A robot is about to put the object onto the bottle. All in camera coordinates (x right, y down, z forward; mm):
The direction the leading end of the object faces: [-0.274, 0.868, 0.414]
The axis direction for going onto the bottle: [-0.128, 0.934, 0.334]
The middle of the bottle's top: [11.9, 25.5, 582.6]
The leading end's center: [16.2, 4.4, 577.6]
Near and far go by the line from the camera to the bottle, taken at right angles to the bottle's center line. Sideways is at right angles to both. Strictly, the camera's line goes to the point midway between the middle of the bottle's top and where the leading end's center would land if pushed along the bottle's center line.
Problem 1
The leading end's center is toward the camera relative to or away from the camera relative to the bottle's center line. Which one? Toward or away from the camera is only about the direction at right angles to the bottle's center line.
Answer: Away

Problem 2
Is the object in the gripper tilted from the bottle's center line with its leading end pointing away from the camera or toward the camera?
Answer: Away

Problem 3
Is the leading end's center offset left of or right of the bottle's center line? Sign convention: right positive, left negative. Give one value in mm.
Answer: 1.3

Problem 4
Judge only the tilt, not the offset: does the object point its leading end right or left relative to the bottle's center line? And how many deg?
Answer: Left, 9°
